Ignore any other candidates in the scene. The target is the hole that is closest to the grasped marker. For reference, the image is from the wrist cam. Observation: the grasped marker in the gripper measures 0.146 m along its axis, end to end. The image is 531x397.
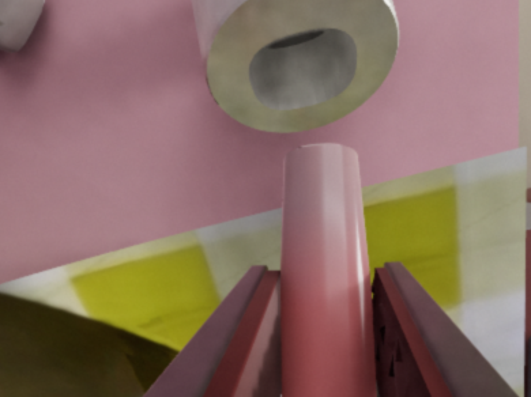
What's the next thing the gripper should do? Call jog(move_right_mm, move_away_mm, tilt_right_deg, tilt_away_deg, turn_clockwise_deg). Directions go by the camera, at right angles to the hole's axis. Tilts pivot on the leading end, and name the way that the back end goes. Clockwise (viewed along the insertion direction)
jog(0.2, -5.9, 10, 1, 0)
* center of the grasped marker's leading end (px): (320, 155)
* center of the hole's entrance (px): (303, 74)
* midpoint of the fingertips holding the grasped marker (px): (326, 314)
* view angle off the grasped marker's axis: 62°
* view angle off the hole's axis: 51°
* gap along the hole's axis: 15 mm
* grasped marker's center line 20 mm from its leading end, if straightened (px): (339, 242)
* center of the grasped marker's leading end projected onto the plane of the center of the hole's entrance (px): (307, 93)
